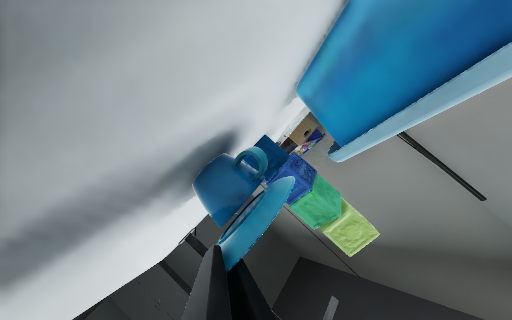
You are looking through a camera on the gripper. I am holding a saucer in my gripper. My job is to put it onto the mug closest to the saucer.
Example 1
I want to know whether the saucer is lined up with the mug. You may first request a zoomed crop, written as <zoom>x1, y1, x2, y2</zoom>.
<zoom>170, 130, 320, 280</zoom>
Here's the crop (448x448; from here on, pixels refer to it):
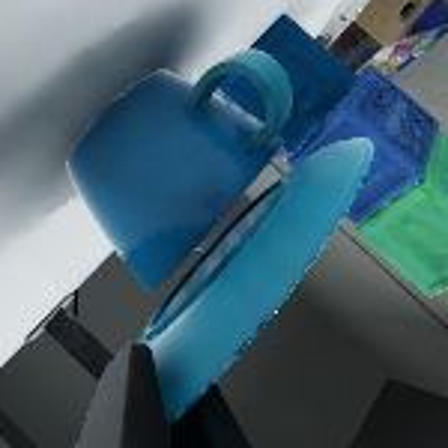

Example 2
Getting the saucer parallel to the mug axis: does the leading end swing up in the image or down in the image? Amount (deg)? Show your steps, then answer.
Leading end at [216, 249]
10 mm back along its center line: [243, 276]
If it were straight, that would be at [244, 275]
The difference has a component of 0.9 px down in the image
At about 3.95 px/mm, that's 0.9 / 3.95 = 0.2 mm
Its rear end leans asin(0.2 / 10) = 1° that way, so its leading end points up in the image
So: Down, 1 degree

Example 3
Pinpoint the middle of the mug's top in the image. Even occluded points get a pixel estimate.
[219, 213]

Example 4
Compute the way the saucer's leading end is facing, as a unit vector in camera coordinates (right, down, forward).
[-0.73, -0.68, 0.08]

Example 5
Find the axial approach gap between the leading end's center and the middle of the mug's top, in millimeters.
5.2 mm

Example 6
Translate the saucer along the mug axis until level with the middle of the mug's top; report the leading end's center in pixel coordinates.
[202, 236]
